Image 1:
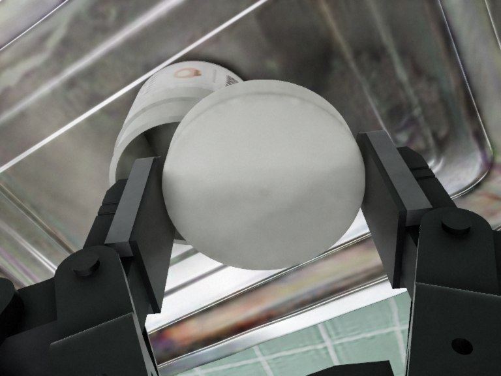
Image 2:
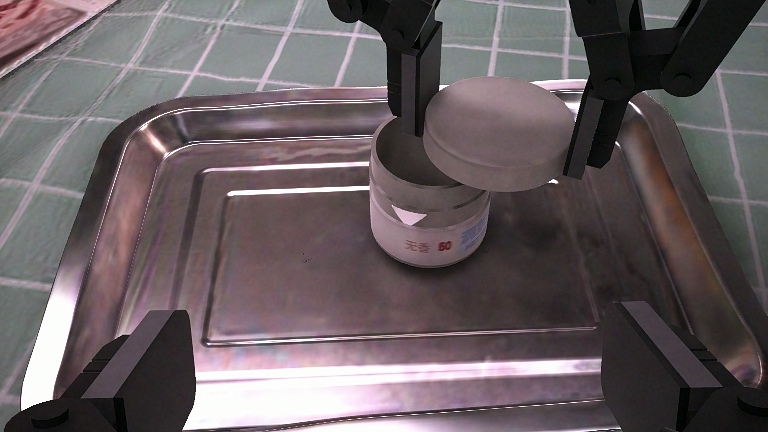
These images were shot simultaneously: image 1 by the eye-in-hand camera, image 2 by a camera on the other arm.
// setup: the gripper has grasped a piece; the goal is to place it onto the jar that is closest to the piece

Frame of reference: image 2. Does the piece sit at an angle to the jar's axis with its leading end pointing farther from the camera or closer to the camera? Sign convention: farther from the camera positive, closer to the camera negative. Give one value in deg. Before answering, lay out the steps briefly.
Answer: If it were straight, the piece would be seen about 48° from end-on
It's seen about 52° from end-on
Its tail end leans 52 - 48 = 4° farther from the camera, so its leading end points closer to the camera
=> -4
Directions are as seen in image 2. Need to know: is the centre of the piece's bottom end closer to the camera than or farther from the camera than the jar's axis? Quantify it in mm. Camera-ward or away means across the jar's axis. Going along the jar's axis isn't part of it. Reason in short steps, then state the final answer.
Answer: Image 2: leading end at (496, 142), jar at (432, 145)
Image 1: leading end at (262, 172), jar at (187, 186)
Let g be the gap along the axis, d the offset away from image 2's camera, and s the offset to the right in image 2
s ≈ 23.3 mm
In image 2 it looks 1.9 mm out along the axis: 0.74 g + 0.67 d - 0.04 s = 1.9
In image 1 it looks -7.4 mm out along the axis: 0.56 g - 0.69 d - 0.46 s = -7.4
Solving: g = 4.7 mm, d = -1.0 mm
=> Closer, 1.0 mm
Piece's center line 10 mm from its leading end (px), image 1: (263, 190)
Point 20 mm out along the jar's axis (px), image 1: (180, 228)
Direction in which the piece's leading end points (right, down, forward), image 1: [-0.02, -0.50, 0.87]
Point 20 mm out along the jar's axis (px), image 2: (434, 103)
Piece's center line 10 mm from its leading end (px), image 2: (499, 120)
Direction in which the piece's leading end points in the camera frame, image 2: [-0.01, 0.71, 0.70]
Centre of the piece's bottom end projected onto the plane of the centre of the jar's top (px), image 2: (494, 152)
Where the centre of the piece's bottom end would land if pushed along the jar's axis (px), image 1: (261, 163)
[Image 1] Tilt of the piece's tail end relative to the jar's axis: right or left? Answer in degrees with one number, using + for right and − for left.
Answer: -1
